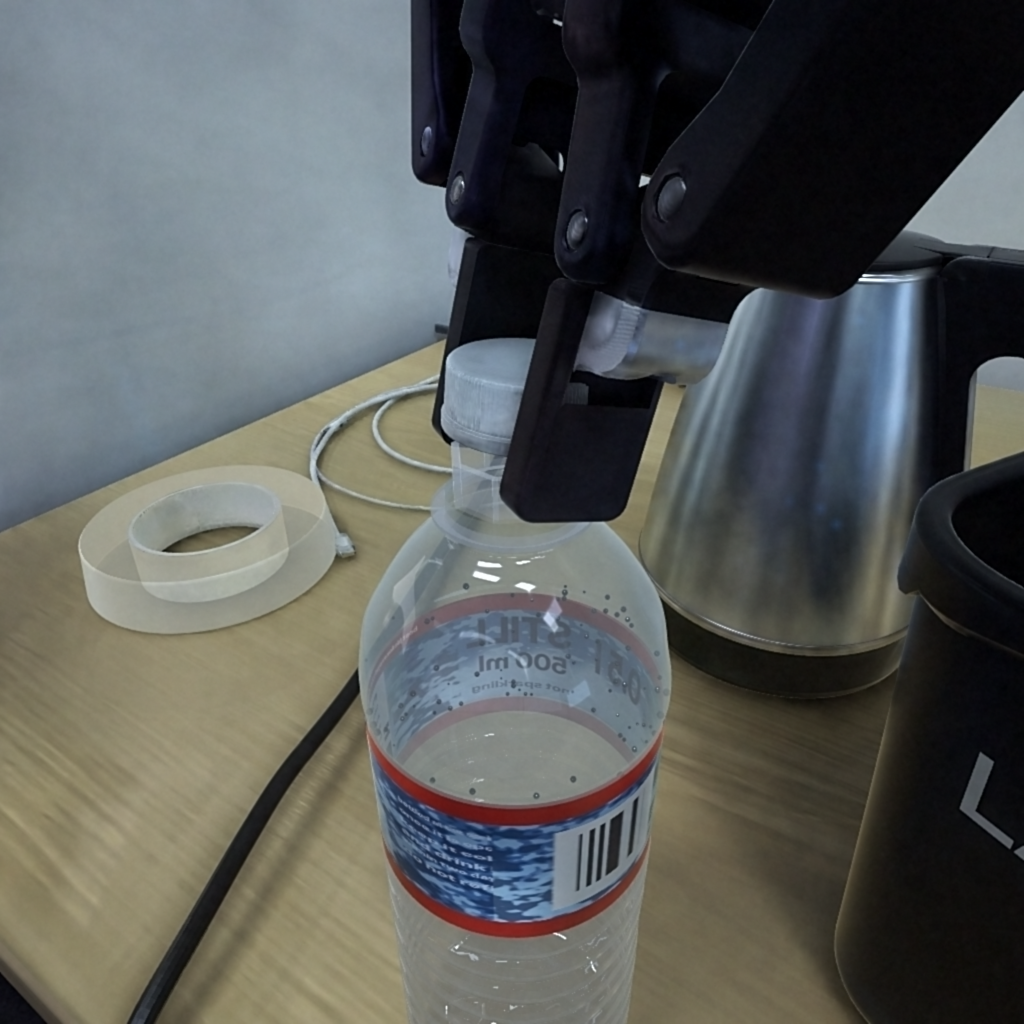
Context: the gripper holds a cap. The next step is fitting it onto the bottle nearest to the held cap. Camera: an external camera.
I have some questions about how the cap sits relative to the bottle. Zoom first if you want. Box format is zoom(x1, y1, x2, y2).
zoom(370, 280, 660, 570)
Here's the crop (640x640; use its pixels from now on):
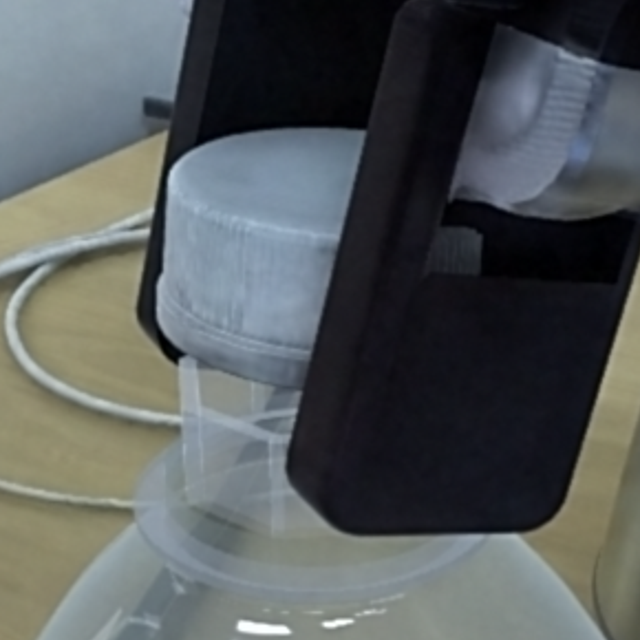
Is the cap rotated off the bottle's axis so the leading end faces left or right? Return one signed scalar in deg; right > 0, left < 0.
-4
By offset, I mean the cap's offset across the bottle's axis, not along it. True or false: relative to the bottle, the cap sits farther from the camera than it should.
True
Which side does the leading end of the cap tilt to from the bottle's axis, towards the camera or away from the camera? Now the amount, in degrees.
Towards, 2°
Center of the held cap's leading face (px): [335, 321]
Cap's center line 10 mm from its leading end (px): [343, 202]
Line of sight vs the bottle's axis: 64°
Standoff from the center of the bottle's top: 3.7 mm
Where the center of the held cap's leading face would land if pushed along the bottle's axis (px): [335, 362]
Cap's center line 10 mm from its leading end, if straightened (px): [334, 203]
